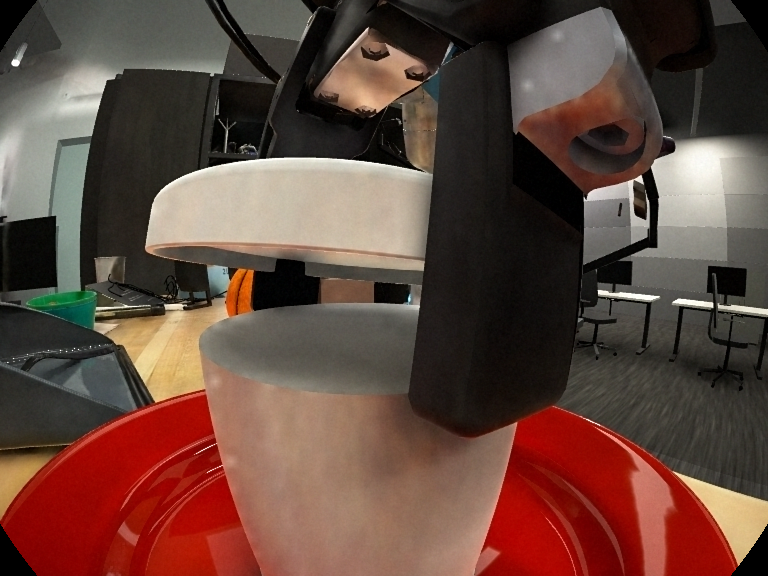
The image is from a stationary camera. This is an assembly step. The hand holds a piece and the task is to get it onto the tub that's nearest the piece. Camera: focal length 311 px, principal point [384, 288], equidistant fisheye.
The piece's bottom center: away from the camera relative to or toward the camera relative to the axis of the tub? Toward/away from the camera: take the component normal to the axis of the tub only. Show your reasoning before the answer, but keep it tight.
Bottom at [343, 274], tub at [363, 325]
Gap along the axis ≈ 12.0 mm
Pushed straight on, it lands at [343, 330]
Its miss has a component of 4.4 px toward the camera
Scale that way ≈ 1.02 px/mm
Offset = 4.4 / 1.02 = 4.3 mm
Final answer: toward
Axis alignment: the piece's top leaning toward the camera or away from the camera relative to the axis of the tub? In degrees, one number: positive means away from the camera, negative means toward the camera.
6
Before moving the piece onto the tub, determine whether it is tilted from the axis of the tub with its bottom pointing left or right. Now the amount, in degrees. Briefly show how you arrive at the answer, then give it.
Bottom at [343, 274]
10 mm back along its center line: [348, 228]
If it were straight, that would be at [344, 227]
The difference has a component of 3.8 px right
At about 4.7 px/mm, that's 3.8 / 4.7 = 0.8 mm
Its top leans asin(0.8 / 10) = 5° that way, so its bottom points left
Final answer: left, 5°
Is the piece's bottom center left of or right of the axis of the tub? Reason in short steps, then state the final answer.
Bottom at [343, 274], tub at [363, 325]
Gap along the axis ≈ 12.0 mm
Pushed straight on, it lands at [343, 330]
Its miss has a component of 20.0 px left
Scale that way ≈ 4.47 px/mm
Offset = 20.0 / 4.47 = 4.5 mm
Final answer: left
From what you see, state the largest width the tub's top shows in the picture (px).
330 px
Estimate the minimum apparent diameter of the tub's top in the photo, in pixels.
92 px
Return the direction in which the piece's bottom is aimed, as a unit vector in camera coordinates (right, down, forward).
[-0.09, 1.00, -0.02]
